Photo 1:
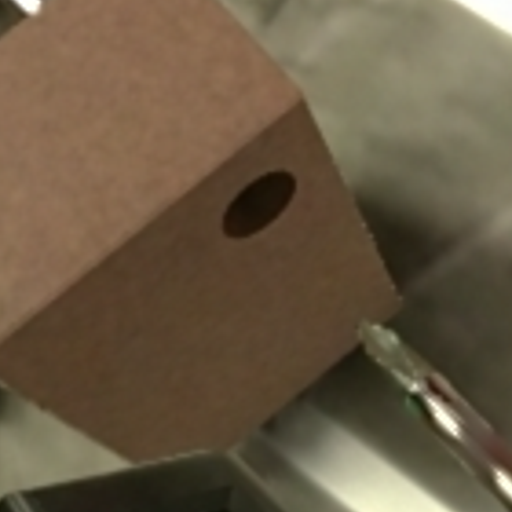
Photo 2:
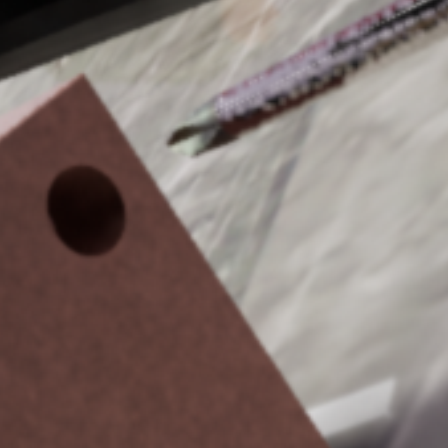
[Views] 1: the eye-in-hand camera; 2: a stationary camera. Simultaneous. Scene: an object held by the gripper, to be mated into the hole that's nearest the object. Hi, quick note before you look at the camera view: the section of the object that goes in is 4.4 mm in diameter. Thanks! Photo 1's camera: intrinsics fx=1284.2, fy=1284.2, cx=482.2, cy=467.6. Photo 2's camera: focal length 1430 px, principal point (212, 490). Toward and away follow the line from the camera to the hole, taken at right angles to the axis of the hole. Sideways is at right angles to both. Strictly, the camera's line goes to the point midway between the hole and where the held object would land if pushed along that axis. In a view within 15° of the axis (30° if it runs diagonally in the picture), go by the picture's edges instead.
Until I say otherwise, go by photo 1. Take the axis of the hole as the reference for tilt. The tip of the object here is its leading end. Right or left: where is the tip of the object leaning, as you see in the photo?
left
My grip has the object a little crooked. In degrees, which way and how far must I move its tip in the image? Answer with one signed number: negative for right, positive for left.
-2°
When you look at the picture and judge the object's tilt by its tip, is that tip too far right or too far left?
The tip is too far left.
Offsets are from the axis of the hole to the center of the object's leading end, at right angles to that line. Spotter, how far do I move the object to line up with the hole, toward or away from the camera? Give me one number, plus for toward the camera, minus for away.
-3.1 mm
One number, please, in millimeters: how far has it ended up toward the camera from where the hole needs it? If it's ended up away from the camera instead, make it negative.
+3.1 mm
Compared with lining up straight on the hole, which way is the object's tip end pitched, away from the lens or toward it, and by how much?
Away from the lens, 2°
